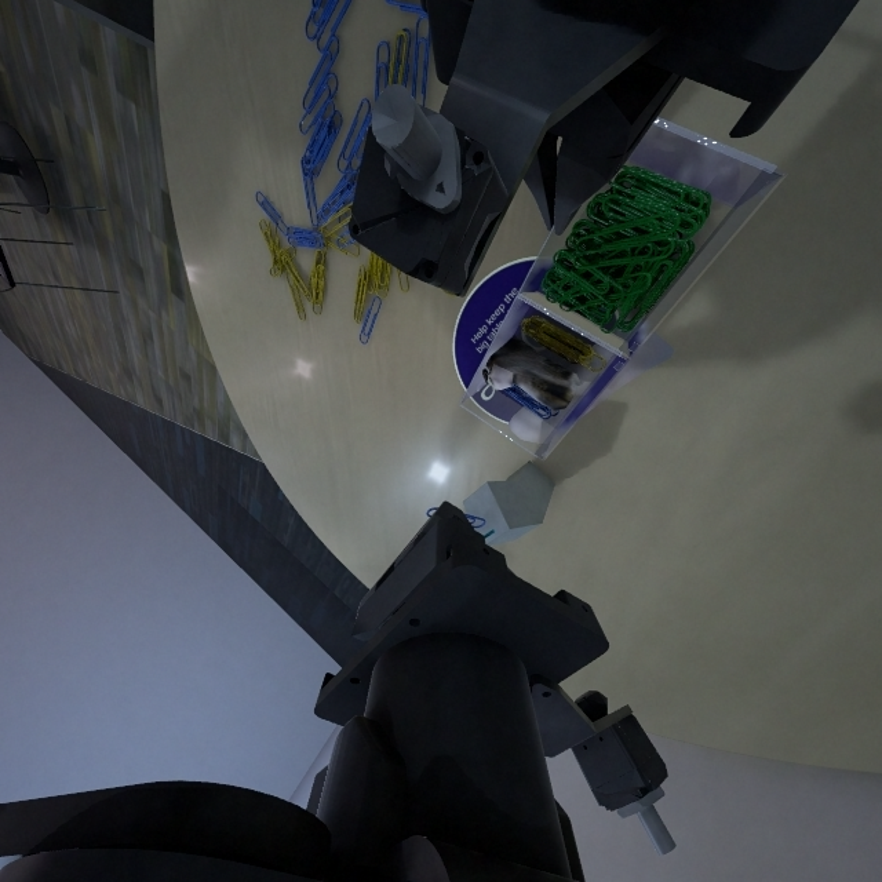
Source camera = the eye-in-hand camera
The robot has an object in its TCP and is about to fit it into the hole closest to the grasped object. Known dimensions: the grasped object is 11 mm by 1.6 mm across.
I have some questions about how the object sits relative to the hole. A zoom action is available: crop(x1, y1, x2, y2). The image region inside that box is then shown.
crop(400, 470, 540, 610)
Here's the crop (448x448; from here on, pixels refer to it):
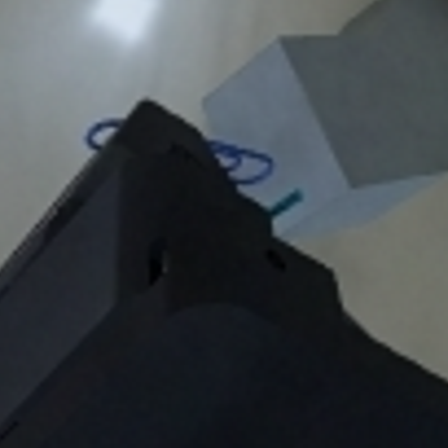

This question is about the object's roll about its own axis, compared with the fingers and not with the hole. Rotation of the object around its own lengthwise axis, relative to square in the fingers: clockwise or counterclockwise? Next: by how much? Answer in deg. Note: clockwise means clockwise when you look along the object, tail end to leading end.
Unclear from this view: probably between 21 deg clockwise and 8 deg counterclockwise. I'd look again from closer, or from another side.

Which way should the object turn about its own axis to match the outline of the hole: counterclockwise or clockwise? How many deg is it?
Hard to tell from this view: somewhere between 21 deg clockwise and 8 deg counterclockwise. A closer look or another angle would help.

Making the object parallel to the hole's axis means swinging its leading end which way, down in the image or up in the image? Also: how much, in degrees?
16 deg up

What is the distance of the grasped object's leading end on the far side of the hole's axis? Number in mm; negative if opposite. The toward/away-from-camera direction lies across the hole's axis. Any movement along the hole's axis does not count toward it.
0.4
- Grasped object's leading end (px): (267, 174)
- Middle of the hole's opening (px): (284, 204)
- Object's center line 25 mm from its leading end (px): (186, 153)
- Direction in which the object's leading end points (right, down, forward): [0.77, 0.33, 0.55]
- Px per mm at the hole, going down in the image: 4.7
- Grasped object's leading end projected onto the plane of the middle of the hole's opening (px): (277, 173)
